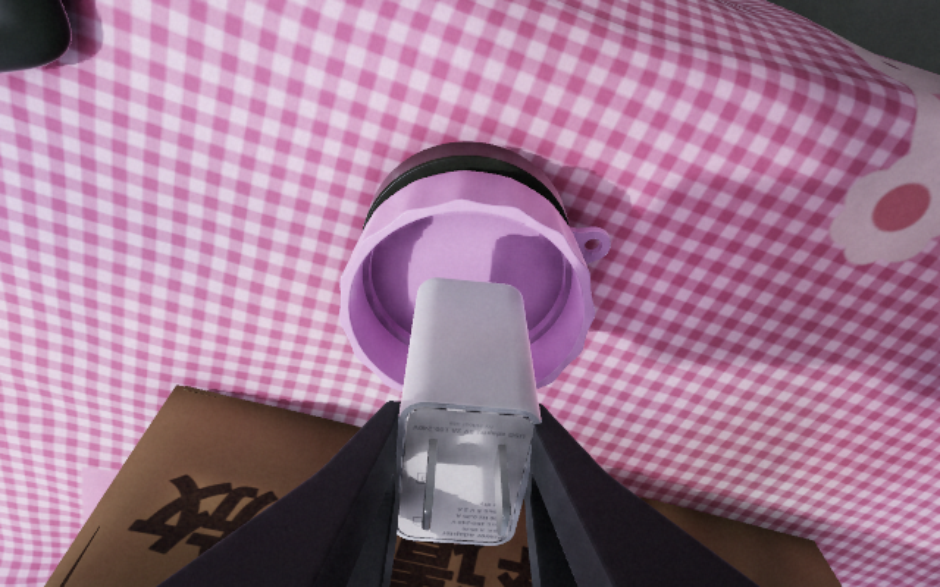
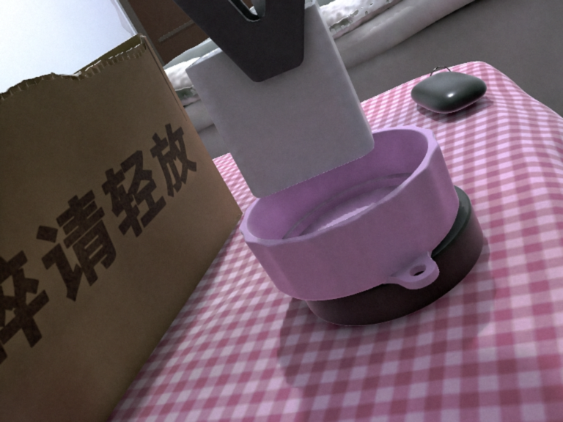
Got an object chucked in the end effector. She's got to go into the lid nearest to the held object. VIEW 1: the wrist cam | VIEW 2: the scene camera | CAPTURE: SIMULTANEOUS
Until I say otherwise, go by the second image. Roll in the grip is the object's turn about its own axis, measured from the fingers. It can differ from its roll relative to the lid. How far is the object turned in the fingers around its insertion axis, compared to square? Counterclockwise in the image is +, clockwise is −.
-6°
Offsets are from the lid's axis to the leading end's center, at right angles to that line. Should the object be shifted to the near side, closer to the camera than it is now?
Yes
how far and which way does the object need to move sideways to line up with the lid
2.9 mm right
